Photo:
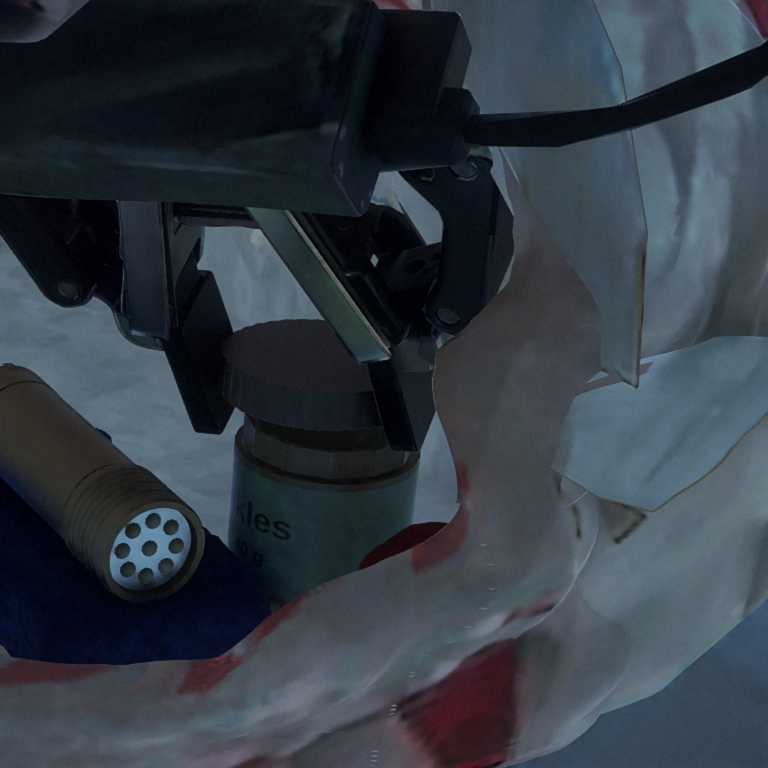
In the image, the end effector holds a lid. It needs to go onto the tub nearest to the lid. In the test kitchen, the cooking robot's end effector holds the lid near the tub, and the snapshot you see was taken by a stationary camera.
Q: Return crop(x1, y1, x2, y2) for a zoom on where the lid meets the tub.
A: crop(150, 210, 480, 540)
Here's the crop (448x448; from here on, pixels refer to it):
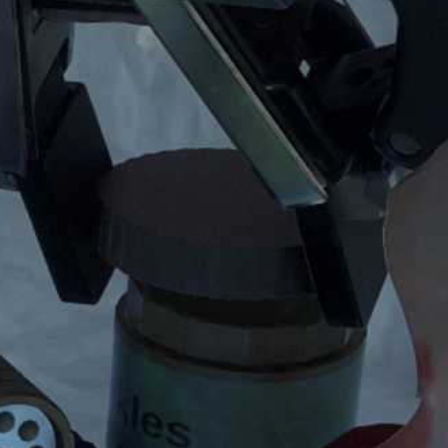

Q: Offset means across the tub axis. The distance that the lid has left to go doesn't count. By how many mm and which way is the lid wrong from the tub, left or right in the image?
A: 3.9 mm left

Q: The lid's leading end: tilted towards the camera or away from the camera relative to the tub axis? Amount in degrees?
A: 0 deg

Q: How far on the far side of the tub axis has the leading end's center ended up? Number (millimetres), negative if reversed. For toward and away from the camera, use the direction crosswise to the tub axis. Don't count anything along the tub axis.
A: -4.7

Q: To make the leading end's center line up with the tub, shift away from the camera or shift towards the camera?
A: Away
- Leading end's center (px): [226, 246]
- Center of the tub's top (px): [244, 280]
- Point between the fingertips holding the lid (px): [231, 287]
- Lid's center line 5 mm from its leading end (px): [228, 221]
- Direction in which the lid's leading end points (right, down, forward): [-0.09, 0.92, 0.38]
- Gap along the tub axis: 8.4 mm
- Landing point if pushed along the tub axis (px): [222, 289]
